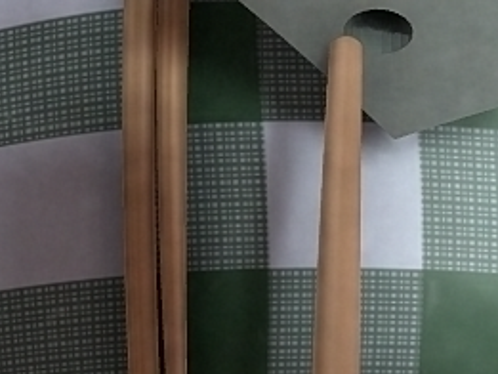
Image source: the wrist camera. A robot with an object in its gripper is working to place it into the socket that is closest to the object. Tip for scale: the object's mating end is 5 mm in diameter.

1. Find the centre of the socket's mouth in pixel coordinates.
[378, 32]

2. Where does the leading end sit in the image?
[346, 41]

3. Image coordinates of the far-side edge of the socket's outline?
[376, 54]

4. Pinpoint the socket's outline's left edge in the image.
[342, 31]

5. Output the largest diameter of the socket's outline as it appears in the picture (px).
70 px

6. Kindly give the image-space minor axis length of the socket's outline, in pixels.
45 px

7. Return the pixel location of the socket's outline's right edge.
[413, 33]

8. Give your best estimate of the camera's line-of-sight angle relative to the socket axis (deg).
44.2°

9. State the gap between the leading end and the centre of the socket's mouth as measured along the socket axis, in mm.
2.3 mm

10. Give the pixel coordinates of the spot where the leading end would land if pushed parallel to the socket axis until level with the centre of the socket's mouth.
[346, 30]

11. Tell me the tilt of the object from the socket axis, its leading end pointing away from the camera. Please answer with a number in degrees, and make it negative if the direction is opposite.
-9.0

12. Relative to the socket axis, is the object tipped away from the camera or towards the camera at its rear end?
away

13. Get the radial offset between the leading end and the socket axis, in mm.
4.3 mm
